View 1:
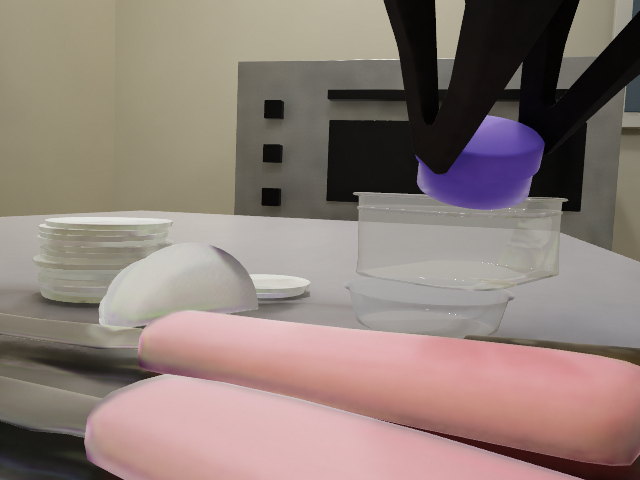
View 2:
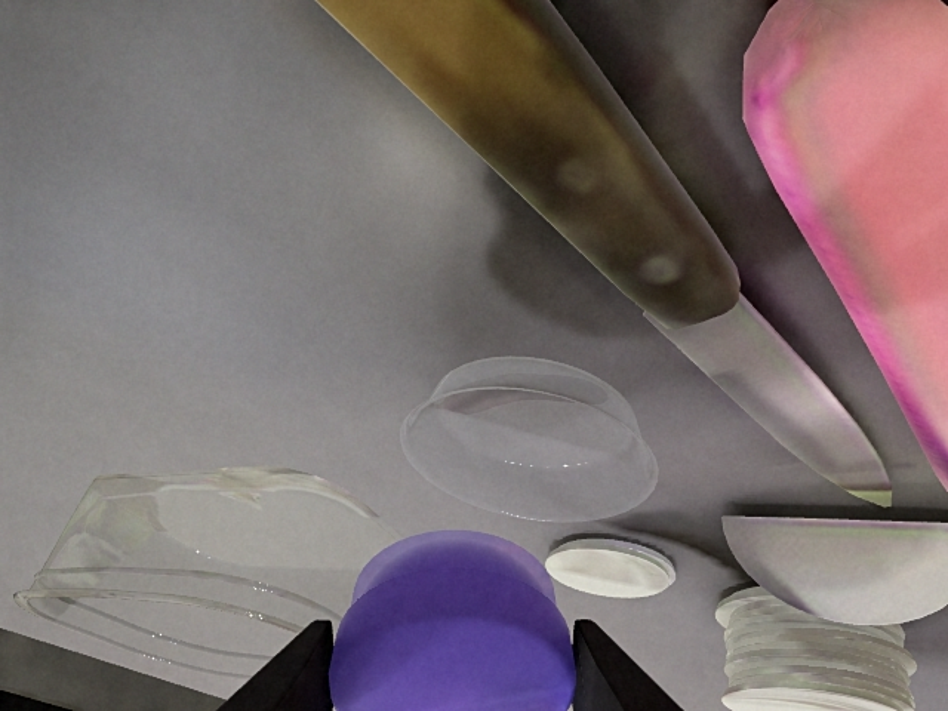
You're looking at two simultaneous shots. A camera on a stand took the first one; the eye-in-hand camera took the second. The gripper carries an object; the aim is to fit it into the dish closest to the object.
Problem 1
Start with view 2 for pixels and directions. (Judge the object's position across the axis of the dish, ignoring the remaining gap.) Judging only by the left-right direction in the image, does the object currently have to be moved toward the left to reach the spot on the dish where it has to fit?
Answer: No
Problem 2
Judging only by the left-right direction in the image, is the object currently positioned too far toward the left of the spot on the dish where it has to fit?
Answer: Yes
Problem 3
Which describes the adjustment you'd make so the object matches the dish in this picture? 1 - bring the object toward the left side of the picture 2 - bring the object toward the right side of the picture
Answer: 2
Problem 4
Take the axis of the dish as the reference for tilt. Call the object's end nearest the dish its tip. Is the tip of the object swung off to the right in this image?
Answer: No.
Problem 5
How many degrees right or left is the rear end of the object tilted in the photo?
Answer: 10° right.
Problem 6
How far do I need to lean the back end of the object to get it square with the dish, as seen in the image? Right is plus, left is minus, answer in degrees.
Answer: -10°
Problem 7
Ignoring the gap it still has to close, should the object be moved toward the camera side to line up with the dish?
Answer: No
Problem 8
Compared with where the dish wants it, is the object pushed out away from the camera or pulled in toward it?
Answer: Pulled in
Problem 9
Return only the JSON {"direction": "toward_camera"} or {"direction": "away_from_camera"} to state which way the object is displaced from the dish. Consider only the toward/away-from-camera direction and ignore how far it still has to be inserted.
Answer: {"direction": "toward_camera"}
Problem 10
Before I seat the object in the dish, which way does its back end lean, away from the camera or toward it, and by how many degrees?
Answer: Toward the camera, by 23 degrees.
